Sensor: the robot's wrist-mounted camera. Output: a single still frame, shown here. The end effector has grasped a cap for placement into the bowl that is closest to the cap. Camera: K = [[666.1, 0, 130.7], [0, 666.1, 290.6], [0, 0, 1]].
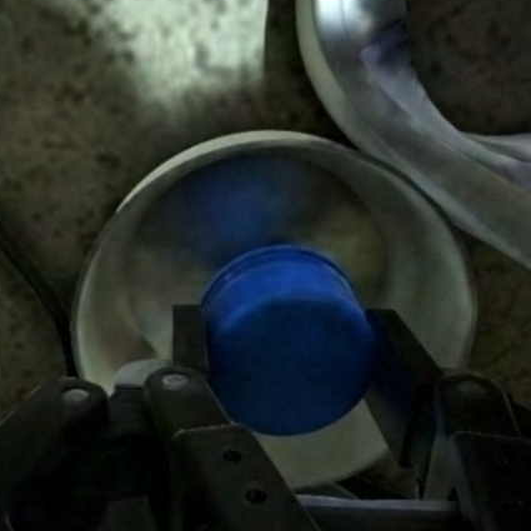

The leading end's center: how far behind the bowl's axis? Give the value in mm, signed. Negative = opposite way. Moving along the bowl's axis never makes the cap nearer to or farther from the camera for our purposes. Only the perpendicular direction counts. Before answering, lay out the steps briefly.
Leading end at (275, 318), bowl at (269, 339)
Gap along the axis ≈ 5.7 mm
Pushed straight in, it lands at (272, 308)
Its miss has a component of 28.8 px toward the viewer
Scale that way ≈ 3.18 px/mm
Offset = 28.8 / 3.18 = 9.1 mm
So: -9.1
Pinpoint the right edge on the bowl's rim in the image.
(470, 286)
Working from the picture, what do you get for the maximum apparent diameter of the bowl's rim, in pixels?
397 px
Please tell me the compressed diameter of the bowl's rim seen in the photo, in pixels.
340 px
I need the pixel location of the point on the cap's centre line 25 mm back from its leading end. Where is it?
(290, 368)
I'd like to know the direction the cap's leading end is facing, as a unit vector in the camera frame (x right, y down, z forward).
[0.06, -0.43, 0.90]
